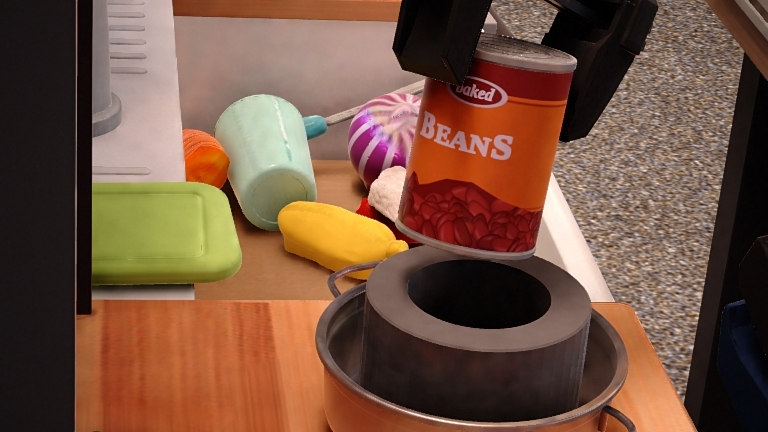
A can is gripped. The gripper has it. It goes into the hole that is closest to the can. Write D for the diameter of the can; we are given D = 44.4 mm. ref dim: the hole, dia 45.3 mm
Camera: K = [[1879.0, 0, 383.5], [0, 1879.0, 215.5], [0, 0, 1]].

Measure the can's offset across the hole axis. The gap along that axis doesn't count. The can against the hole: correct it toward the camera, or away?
toward the camera

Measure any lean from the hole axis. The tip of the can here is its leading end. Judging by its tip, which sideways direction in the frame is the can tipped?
Left

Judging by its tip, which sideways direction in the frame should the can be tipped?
Right

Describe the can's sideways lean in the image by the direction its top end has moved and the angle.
Right, 6°

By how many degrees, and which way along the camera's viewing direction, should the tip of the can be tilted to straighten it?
13° away from the camera

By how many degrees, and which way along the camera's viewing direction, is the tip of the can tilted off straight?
13° toward the camera

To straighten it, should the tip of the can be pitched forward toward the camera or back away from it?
The tip should be pitched back away from the camera.

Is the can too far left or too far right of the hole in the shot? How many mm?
Left, 6.2 mm

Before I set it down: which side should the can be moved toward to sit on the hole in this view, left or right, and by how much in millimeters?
Right, 6.2 millimeters

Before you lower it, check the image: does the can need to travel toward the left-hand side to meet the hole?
No
